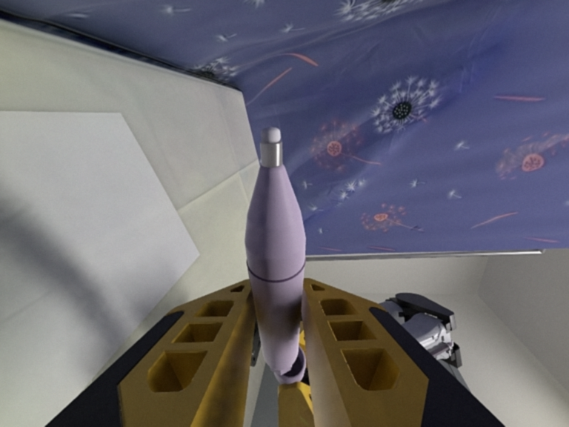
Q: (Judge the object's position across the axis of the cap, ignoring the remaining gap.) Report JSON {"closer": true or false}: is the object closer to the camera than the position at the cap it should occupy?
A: {"closer": true}
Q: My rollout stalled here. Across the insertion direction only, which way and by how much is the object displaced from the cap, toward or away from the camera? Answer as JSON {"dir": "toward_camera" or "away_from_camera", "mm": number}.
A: {"dir": "toward_camera", "mm": 2}
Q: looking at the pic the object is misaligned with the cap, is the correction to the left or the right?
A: to the right
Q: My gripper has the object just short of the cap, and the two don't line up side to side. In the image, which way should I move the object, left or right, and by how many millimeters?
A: Right, 6 mm
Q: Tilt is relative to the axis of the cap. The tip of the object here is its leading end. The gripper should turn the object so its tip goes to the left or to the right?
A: So the tip goes to the left.
